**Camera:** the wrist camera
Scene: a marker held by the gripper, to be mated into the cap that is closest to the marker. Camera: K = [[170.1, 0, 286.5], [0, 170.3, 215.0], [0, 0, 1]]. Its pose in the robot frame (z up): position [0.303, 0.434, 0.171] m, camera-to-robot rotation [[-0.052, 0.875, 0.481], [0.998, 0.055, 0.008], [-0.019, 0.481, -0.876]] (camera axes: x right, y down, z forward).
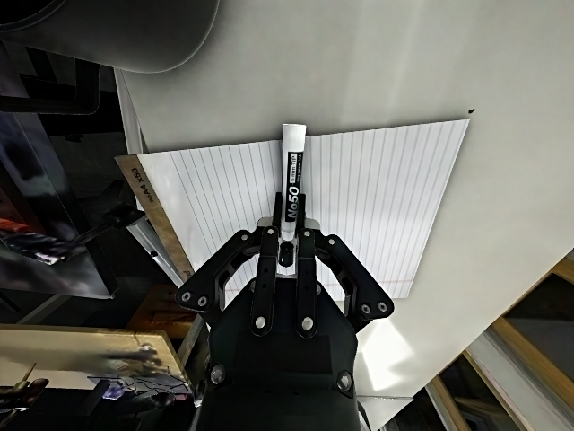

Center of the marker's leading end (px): (287, 237)
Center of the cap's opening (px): (286, 246)
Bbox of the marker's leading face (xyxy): [282, 233, 293, 240]
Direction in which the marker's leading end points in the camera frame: [-0.05, 0.86, 0.51]
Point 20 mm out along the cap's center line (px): (287, 230)
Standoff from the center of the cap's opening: 10.5 mm
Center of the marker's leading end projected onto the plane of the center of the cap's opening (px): (287, 245)
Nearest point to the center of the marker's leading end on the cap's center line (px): (287, 238)
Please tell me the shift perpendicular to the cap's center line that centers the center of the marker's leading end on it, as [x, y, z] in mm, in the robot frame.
[0.0, -0.2, 1.7]
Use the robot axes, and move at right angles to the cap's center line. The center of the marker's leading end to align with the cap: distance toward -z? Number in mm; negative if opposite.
-1.7
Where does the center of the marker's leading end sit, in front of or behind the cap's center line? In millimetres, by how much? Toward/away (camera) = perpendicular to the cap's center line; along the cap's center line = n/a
1.7 mm behind
